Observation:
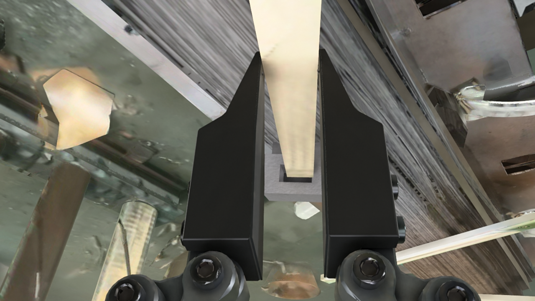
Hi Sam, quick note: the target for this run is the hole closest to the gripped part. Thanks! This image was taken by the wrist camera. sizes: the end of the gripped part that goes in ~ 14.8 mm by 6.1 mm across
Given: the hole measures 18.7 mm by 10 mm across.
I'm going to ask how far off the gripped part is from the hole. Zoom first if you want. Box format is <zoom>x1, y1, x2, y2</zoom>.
<zoom>250, 110, 350, 210</zoom>
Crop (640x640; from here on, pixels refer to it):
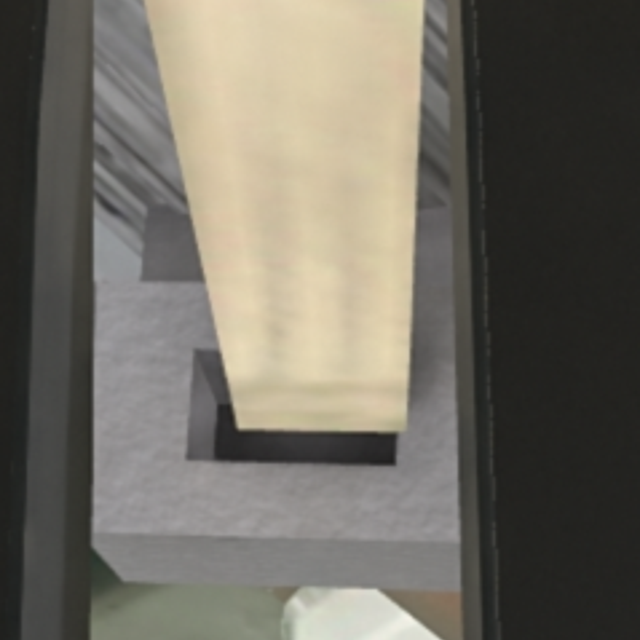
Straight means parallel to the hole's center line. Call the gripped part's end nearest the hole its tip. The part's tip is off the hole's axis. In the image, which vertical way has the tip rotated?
Down
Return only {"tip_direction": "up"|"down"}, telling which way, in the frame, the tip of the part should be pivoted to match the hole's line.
{"tip_direction": "up"}
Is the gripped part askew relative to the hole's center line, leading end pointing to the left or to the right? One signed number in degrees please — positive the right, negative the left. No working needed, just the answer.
-1
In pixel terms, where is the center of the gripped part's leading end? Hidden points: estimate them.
x=323, y=396
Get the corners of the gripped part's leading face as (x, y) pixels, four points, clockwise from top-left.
x=239, y=362, x=409, y=363, x=408, y=432, x=238, y=429
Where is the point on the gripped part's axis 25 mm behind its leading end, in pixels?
x=319, y=324
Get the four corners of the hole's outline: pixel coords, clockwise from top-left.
x=189, y=348, x=402, y=353, x=400, y=466, x=185, y=461
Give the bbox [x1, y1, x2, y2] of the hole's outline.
[185, 348, 402, 466]
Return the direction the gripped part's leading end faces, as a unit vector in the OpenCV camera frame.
[0.08, 0.27, 0.96]
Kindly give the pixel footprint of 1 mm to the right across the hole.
11.4
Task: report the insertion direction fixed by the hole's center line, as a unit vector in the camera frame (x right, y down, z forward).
[0.11, 0.23, 0.97]
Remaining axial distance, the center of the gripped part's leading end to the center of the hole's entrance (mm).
Unclear when looking along the axis: probably 0 to 12 mm. A look from the side would help.
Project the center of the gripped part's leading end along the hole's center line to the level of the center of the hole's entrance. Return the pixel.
x=325, y=402
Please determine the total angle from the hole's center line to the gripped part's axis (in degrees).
3
